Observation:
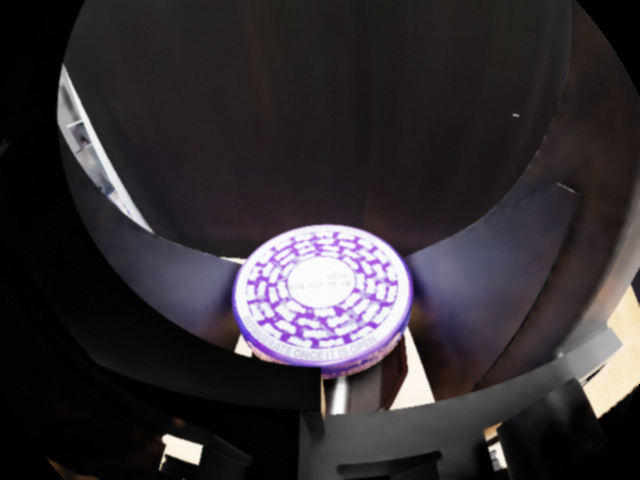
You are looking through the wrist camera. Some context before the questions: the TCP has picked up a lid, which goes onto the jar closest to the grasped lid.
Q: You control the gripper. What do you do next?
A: Swing the lid's top 9.7° toward the viewer, pivoting on its bottom. Move the lid 22 mm toward the viewer. Then push it straight on.
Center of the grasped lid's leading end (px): [322, 294]
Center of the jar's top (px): [328, 355]
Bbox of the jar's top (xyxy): [250, 287, 408, 434]
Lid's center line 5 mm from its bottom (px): [321, 285]
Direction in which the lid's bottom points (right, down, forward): [0.07, 0.77, 0.63]
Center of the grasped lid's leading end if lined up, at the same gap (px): [328, 350]
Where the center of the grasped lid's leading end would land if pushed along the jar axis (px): [323, 303]
